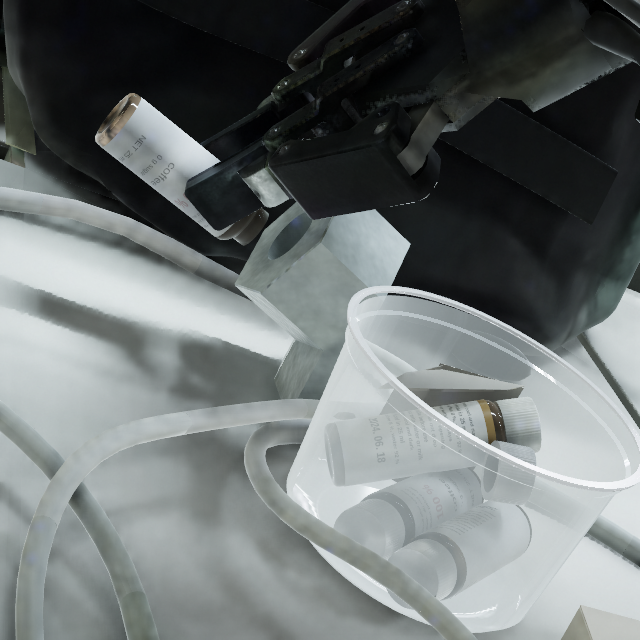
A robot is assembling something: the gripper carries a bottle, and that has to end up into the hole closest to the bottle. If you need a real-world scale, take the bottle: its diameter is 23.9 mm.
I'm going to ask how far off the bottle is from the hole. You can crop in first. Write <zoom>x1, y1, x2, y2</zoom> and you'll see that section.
<zoom>50, 20, 350, 320</zoom>
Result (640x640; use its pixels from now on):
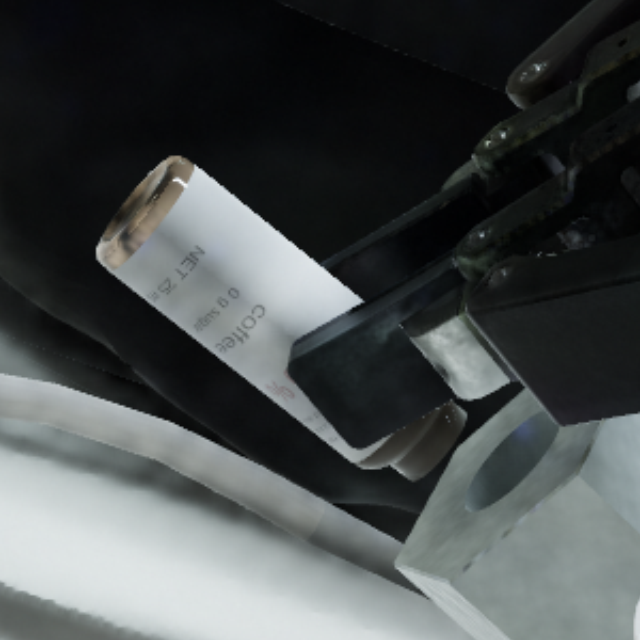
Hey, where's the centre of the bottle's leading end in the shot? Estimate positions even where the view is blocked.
(437, 446)
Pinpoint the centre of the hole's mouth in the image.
(513, 459)
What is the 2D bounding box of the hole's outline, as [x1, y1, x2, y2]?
[464, 408, 561, 511]
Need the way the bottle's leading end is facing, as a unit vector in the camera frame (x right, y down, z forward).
[0.74, 0.59, 0.33]
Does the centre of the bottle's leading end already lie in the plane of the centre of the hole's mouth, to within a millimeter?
No
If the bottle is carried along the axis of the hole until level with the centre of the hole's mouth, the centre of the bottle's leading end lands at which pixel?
(483, 488)
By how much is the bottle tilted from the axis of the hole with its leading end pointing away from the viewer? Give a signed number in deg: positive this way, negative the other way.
-2
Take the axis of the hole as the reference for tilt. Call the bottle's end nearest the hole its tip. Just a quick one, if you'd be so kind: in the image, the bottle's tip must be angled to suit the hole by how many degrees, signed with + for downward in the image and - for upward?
+4°
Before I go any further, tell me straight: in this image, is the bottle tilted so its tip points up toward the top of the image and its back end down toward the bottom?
Yes
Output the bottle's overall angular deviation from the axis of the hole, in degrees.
4°
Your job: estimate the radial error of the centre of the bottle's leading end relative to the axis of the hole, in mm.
7.7 mm
